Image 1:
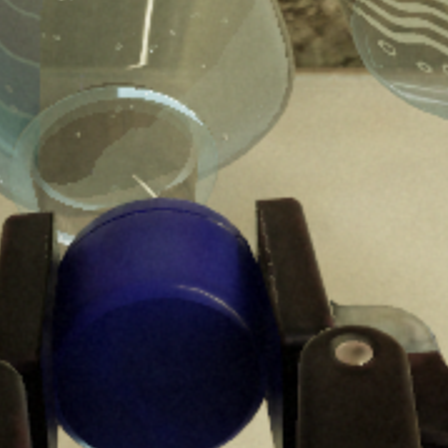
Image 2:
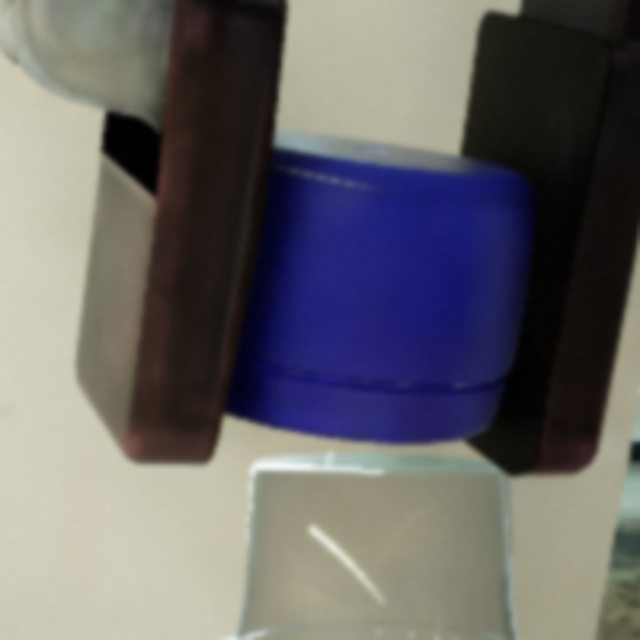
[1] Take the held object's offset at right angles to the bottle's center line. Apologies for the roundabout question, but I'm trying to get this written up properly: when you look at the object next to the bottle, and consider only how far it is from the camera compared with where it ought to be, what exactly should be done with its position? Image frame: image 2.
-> Move it farther from the camera
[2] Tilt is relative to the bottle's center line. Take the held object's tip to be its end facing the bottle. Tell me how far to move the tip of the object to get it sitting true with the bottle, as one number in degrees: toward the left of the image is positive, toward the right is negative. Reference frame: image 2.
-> -7°
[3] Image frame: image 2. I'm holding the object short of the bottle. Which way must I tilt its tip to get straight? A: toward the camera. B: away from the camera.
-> A
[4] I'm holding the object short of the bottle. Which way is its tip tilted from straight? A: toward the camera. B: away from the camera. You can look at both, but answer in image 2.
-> B
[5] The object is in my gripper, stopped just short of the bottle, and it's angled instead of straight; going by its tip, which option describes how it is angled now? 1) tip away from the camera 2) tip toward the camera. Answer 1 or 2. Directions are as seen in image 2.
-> 1
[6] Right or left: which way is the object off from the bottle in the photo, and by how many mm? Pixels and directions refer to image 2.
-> Left, 4.5 mm
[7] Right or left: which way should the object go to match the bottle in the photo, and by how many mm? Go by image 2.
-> Right, 4.5 mm
